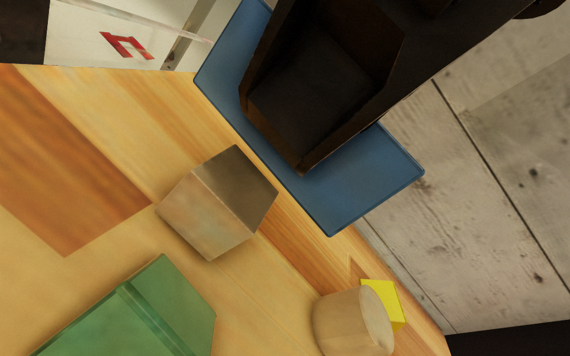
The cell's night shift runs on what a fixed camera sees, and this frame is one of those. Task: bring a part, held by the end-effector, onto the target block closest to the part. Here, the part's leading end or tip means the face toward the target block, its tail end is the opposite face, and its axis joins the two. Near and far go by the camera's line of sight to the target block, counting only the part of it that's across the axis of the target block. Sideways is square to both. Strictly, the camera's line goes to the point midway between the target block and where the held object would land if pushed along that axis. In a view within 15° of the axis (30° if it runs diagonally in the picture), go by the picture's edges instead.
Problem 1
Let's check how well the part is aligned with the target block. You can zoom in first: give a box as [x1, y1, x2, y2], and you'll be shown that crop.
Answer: [100, 20, 380, 300]
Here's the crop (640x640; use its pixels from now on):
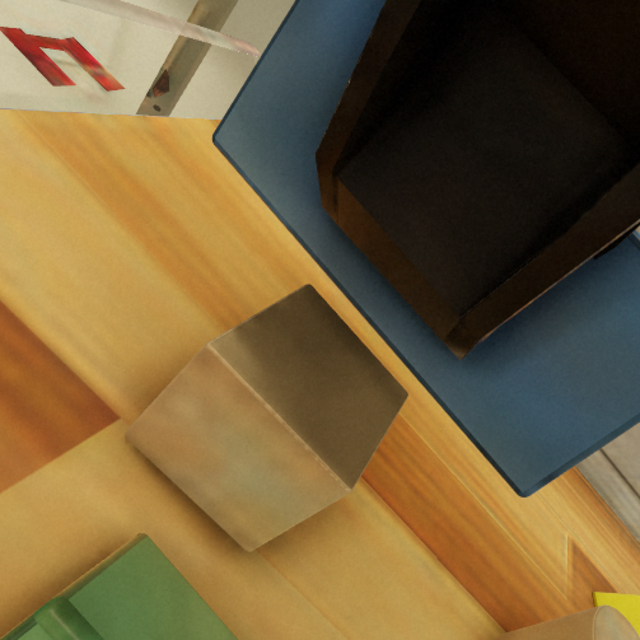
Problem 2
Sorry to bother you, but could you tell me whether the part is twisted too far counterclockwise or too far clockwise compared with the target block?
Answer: Clockwise
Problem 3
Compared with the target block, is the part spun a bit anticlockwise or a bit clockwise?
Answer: clockwise
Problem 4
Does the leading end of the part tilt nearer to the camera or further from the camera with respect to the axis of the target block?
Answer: Nearer
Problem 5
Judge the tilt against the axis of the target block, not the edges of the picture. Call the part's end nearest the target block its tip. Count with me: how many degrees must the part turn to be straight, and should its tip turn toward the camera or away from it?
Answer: 7 degrees, away from the camera.
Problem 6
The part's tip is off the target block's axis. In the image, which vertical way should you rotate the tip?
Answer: Up
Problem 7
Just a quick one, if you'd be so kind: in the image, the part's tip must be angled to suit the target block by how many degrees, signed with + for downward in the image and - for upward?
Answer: -6°
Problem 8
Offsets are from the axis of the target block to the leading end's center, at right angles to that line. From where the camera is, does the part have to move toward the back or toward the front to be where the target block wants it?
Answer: front
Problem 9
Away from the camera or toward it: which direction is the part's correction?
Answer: Toward the camera.
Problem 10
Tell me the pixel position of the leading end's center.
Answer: (400, 304)
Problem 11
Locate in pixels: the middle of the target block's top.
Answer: (328, 373)
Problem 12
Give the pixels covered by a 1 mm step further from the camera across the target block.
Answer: 3.8
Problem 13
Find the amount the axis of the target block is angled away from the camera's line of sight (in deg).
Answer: 51
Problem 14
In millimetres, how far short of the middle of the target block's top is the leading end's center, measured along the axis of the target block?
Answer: 18 mm
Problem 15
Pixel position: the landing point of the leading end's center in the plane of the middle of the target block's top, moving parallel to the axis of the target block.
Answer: (327, 365)
